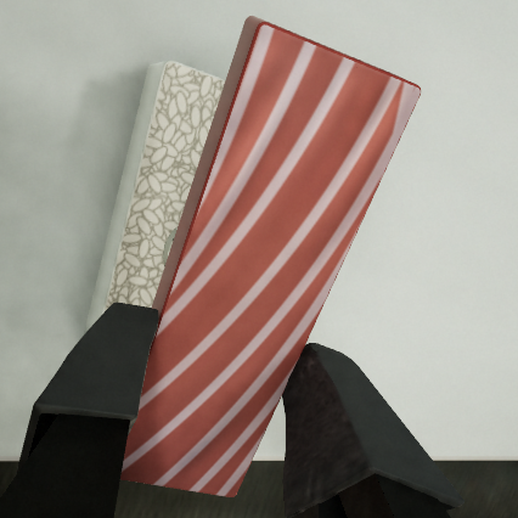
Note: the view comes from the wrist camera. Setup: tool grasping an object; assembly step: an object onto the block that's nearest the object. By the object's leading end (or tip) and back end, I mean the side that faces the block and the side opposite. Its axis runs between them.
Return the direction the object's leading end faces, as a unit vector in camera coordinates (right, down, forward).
[-0.13, -0.51, 0.85]

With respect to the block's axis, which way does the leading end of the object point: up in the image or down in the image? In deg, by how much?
10° up

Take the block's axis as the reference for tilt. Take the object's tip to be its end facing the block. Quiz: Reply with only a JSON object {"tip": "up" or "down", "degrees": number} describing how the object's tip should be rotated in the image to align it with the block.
{"tip": "down", "degrees": 10}

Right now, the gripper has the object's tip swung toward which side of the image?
Right

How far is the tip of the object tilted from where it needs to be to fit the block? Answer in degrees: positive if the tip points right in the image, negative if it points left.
+6°

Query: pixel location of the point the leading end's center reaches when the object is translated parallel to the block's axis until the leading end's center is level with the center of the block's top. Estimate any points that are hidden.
(192, 240)

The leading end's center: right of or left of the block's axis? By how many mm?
2 mm left

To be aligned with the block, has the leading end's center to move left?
No

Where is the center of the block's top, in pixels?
(200, 256)

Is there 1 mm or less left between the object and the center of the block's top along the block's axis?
No

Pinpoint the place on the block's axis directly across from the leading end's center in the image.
(245, 300)

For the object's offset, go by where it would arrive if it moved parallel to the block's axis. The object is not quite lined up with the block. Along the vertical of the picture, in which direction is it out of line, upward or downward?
Upward

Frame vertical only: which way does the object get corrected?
Toward the bottom

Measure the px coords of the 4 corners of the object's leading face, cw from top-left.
(246, 13), (401, 71), (228, 466), (106, 444)

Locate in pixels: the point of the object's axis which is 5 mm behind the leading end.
(241, 293)

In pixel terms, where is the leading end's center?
(235, 280)
